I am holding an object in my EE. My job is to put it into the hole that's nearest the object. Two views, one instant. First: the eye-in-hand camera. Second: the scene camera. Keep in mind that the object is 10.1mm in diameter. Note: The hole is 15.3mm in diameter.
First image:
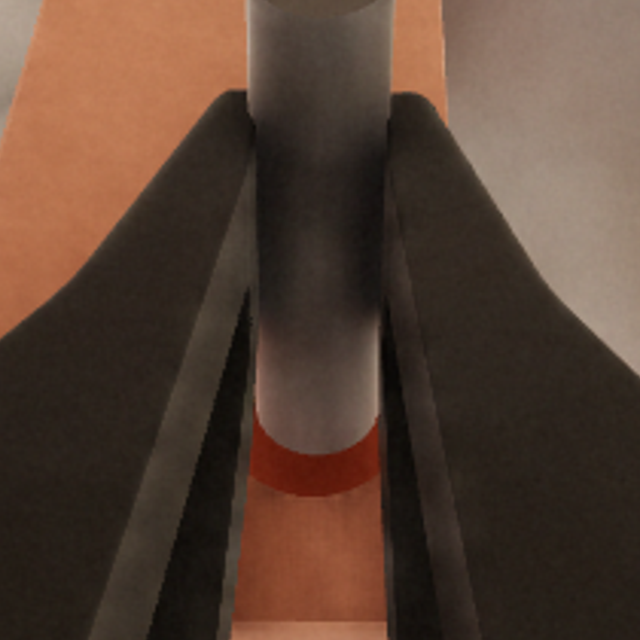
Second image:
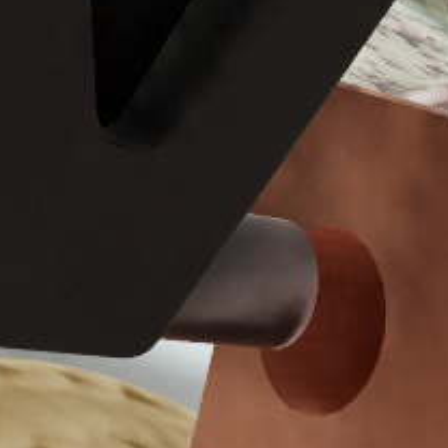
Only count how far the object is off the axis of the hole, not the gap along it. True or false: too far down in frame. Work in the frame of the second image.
False
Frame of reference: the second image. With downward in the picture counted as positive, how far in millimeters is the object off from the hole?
-2.4 mm
